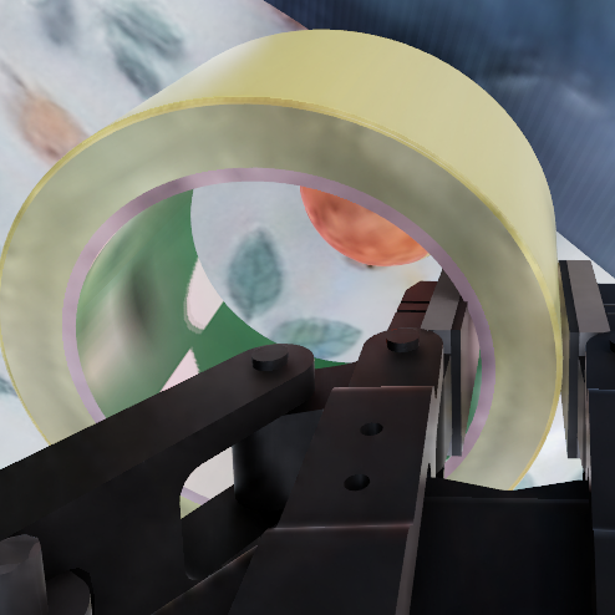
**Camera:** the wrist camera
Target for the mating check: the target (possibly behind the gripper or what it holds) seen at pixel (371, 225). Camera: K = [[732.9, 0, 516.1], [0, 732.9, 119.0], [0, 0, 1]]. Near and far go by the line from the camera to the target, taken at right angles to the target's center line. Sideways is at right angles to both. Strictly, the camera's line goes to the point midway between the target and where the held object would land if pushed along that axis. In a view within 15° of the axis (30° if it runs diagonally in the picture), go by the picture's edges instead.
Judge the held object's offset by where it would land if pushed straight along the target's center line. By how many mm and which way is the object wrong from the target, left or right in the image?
5.5 mm left
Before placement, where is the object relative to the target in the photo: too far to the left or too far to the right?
It's too far to the left.
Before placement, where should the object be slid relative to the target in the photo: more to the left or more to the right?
It should be slid more to the right.
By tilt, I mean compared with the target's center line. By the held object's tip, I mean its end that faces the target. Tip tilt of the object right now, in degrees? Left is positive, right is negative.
-1.8°
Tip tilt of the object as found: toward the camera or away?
As found, the tip is tilted 4.8° away from the camera.
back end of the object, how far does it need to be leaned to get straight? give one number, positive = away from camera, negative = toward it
+4.8°
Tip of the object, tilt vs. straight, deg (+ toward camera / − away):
-4.8°
